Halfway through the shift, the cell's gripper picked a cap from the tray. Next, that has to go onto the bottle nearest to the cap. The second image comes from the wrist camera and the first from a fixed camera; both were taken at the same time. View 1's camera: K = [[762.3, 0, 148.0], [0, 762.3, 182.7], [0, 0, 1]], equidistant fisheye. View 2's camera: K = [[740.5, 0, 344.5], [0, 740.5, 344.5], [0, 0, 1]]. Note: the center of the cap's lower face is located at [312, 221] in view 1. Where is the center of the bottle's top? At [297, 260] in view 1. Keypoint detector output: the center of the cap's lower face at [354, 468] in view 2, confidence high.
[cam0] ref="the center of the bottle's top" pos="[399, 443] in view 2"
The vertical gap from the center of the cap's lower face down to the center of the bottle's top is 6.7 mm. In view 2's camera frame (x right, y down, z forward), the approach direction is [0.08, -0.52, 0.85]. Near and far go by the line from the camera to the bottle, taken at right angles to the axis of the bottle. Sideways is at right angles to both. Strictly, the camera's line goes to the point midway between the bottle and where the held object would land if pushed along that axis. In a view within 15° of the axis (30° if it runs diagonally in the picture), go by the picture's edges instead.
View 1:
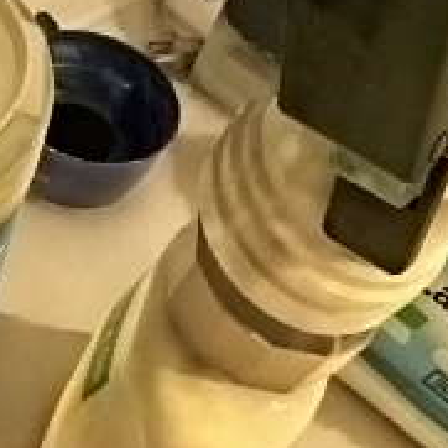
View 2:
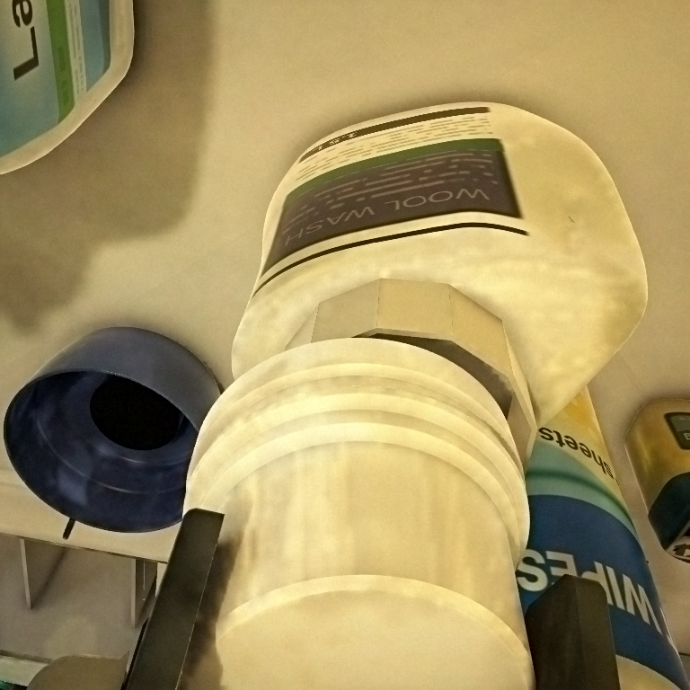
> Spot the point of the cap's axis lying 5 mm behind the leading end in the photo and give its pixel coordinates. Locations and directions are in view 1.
[320, 212]

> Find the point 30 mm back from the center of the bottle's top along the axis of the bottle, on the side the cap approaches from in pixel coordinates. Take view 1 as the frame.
[347, 202]

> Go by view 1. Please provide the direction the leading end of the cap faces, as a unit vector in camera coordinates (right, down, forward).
[-0.30, 0.52, 0.80]

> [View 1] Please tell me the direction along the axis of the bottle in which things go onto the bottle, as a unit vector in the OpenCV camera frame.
[-0.31, 0.59, 0.75]

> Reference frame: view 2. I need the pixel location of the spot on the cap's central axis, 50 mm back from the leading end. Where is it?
[356, 645]

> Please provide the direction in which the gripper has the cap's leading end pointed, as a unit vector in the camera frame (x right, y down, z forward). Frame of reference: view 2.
[0.00, -0.48, 0.88]

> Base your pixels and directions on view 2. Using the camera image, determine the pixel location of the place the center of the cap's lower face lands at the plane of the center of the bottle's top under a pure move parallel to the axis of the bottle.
[356, 450]

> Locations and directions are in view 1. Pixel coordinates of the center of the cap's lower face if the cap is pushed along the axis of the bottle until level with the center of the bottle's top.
[302, 233]

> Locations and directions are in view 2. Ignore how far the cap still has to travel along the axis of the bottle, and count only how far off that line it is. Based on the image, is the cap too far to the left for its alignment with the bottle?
Yes

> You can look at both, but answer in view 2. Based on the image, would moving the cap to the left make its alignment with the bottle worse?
Yes

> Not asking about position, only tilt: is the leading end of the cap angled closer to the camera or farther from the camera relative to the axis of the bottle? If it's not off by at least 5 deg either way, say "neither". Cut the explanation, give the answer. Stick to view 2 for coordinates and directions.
neither

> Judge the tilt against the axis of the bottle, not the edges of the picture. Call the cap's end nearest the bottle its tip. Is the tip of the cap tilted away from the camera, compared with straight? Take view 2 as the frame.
Yes

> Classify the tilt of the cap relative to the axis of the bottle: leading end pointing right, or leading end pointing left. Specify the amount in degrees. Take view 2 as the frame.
left, 4.5 deg

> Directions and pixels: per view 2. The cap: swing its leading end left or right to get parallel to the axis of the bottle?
right

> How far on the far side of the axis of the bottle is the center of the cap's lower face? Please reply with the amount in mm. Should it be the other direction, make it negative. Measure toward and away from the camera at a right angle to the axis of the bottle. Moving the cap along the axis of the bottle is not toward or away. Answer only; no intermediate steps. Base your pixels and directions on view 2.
3.1

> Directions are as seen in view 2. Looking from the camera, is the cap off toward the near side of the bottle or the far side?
Far side
